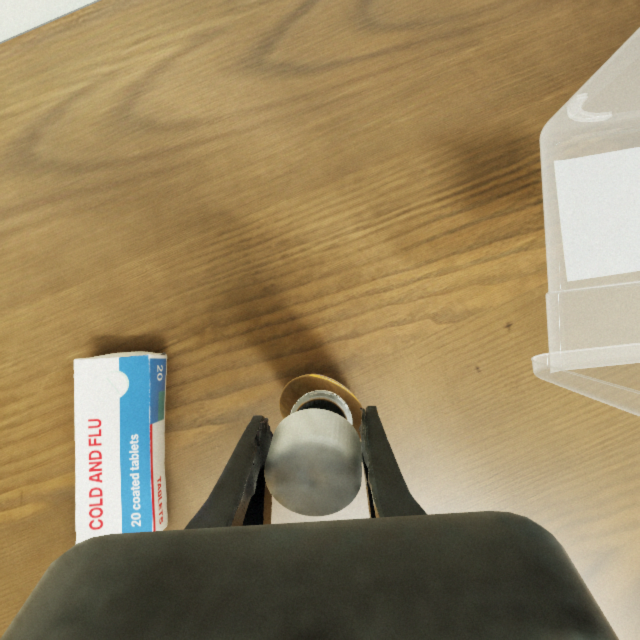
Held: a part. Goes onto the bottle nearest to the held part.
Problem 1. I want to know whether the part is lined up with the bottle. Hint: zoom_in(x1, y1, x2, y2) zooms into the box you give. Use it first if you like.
zoom_in(270, 350, 430, 510)
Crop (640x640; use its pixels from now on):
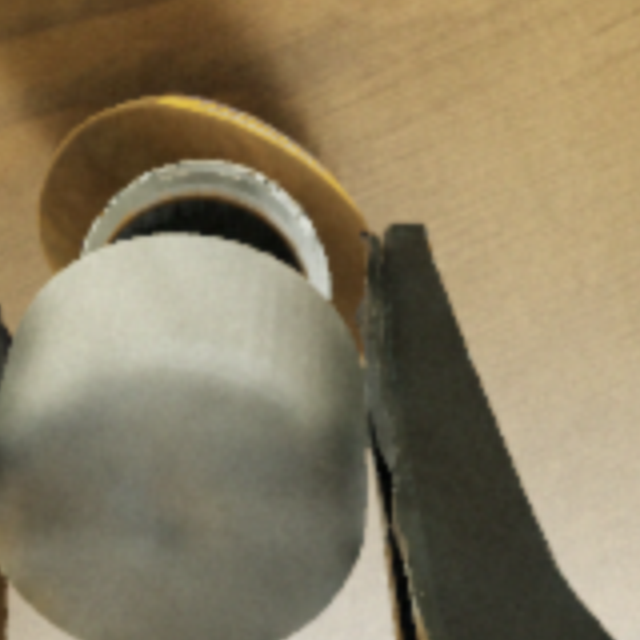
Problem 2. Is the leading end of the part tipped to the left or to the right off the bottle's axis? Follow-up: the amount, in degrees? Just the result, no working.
2 degrees right
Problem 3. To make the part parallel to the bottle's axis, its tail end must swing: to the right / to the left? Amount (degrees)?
2 degrees right
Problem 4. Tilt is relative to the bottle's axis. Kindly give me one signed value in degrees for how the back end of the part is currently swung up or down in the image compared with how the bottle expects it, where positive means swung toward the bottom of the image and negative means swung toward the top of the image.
+24°
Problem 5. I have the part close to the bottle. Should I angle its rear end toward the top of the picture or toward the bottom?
Top
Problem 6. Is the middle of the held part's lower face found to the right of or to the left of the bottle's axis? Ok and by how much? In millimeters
0.1 mm right
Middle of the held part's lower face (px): [185, 390]
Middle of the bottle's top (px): [198, 311]
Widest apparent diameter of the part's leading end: 360 px
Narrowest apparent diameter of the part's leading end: 303 px
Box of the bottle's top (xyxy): [82, 194, 314, 431]
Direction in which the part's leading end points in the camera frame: [0.07, -0.31, 0.95]
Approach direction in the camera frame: [0.03, 0.10, 0.99]
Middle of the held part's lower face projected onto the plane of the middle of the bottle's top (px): [199, 314]
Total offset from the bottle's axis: 0.3 mm
